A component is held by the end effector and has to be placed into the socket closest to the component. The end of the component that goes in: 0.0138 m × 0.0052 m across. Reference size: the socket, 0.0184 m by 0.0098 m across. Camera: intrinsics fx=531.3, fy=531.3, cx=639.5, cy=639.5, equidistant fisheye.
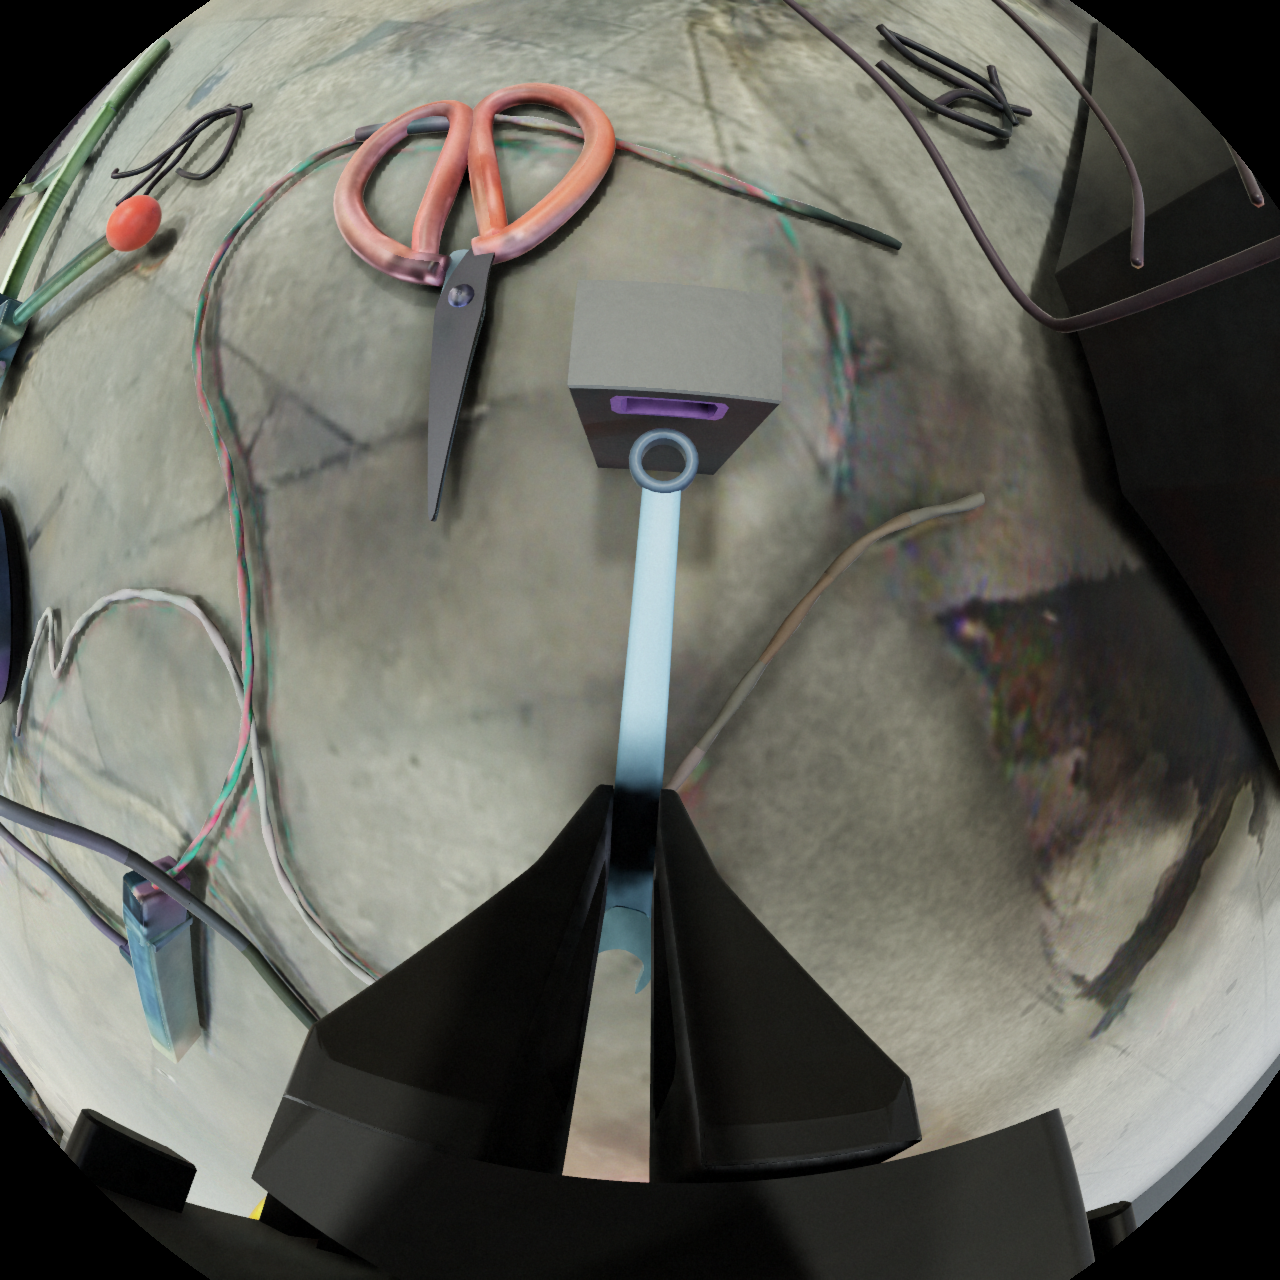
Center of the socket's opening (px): (668, 408)
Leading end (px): (666, 430)
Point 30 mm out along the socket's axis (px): (660, 560)
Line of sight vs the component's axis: 69°
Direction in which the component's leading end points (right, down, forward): [0.08, -1.00, -0.04]
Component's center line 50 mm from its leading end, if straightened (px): (651, 674)
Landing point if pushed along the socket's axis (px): (666, 415)

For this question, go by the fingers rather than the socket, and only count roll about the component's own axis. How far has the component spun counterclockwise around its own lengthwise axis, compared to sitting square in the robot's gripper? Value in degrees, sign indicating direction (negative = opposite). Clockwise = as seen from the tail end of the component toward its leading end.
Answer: 0

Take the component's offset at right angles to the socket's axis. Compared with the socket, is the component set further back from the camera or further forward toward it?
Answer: Further back

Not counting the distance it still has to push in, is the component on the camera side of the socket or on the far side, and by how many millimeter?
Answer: On the far side, 5.5 mm.

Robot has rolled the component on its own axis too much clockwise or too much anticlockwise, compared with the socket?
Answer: anticlockwise

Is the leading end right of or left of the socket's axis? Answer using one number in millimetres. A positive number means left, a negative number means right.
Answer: +0.3

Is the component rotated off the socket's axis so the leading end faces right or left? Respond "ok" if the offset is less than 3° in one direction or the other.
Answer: ok

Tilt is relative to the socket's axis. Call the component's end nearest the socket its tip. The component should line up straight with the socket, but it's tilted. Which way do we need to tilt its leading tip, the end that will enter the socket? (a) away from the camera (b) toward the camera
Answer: b
